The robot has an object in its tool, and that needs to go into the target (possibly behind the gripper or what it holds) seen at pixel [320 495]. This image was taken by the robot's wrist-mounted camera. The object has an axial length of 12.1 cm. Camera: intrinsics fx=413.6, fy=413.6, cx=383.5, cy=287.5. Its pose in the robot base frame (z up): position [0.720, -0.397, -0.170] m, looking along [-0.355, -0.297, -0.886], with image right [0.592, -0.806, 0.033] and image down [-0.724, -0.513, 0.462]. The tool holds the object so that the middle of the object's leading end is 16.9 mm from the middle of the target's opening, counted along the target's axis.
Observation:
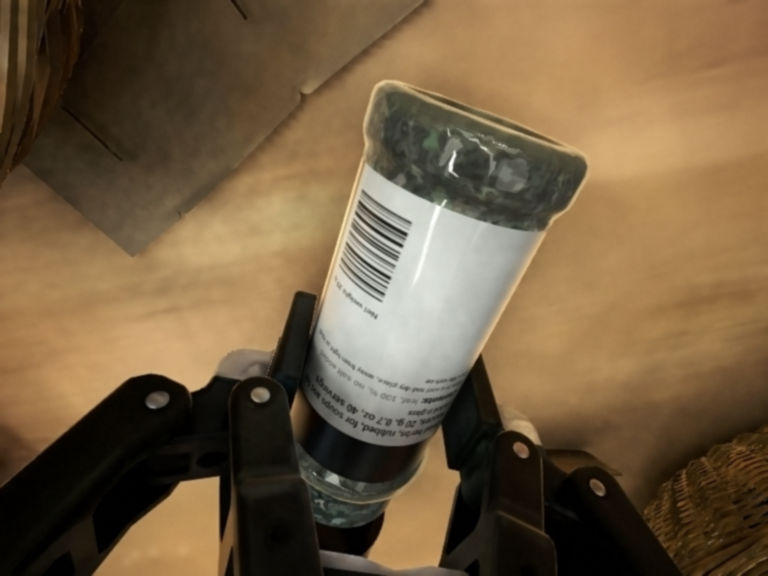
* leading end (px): (339, 468)
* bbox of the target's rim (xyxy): [261, 448, 374, 555]
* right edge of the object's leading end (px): (394, 490)
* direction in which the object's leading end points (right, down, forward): [-0.31, 0.83, 0.47]
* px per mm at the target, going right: 2.7
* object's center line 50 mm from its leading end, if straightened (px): (381, 357)
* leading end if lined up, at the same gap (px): (332, 464)
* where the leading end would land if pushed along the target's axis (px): (327, 498)
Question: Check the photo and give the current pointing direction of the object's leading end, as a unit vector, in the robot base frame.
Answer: [-0.95, -0.31, -0.04]
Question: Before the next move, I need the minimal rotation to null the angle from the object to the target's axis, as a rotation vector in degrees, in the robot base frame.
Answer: [-1, 2, 1]
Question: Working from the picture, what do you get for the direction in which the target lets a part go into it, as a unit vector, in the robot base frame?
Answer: [-0.95, -0.33, 0.00]
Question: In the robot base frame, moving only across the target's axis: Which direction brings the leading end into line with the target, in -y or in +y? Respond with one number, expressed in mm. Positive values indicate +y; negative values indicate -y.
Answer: 2.6
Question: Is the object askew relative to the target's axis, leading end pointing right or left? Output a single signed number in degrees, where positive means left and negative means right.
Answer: 1
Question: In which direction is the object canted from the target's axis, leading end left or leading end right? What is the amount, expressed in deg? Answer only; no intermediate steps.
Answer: left, 1 degree
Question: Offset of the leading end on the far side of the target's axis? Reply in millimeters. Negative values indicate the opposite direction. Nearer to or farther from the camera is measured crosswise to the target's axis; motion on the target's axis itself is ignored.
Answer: -0.2
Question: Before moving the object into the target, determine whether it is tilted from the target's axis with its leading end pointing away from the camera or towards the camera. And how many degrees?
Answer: away, 2 degrees
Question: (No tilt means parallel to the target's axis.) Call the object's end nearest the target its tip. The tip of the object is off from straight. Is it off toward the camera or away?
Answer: away
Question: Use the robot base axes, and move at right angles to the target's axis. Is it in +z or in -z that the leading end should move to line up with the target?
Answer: -z
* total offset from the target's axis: 2.8 mm
